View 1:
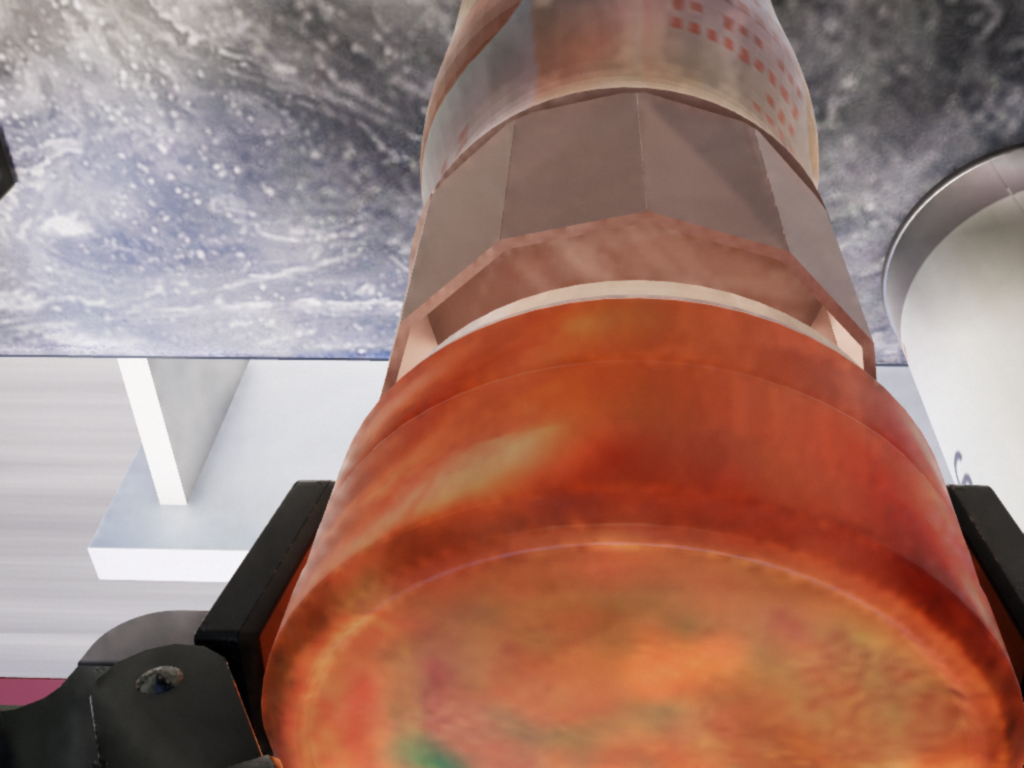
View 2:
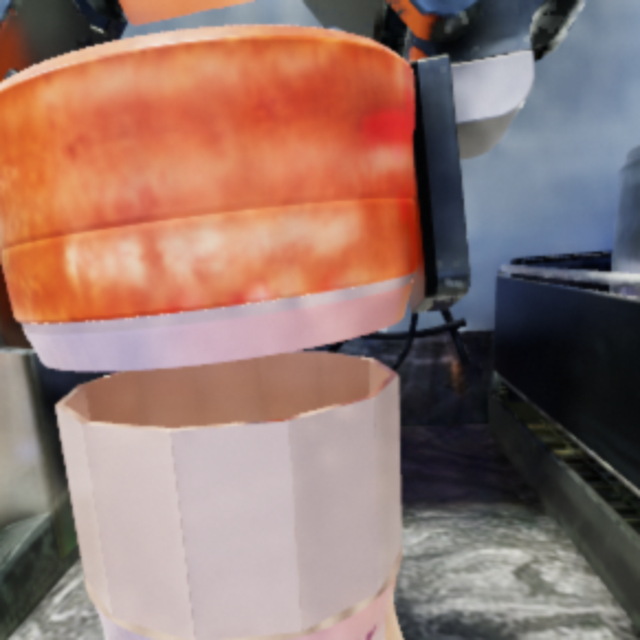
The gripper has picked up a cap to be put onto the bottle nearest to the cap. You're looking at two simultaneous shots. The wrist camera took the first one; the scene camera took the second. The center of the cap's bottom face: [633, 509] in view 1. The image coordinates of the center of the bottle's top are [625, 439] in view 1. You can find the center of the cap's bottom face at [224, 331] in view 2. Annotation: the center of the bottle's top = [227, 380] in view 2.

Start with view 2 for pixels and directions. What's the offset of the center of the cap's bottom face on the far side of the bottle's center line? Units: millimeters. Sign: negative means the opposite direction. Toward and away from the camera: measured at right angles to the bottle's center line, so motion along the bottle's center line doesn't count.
-3.0
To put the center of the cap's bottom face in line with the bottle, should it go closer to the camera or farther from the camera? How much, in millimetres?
Farther, 3.0 mm
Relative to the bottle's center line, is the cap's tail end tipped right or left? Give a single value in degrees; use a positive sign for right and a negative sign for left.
-2.3
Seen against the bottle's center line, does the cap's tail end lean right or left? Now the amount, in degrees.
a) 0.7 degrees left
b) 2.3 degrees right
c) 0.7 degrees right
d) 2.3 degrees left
d
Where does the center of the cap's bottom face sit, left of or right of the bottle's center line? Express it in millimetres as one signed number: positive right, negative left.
0.1
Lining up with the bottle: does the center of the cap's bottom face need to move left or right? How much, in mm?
Left, 0.1 mm
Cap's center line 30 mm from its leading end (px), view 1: [631, 713]
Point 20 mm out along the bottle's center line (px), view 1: [630, 550]
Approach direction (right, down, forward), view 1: [0.06, -0.60, 0.80]
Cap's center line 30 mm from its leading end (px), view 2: [201, 160]
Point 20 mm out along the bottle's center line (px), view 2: [218, 276]
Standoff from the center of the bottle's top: 10.0 mm
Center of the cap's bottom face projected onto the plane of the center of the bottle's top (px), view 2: [228, 383]
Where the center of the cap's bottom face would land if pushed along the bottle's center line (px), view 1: [631, 456]
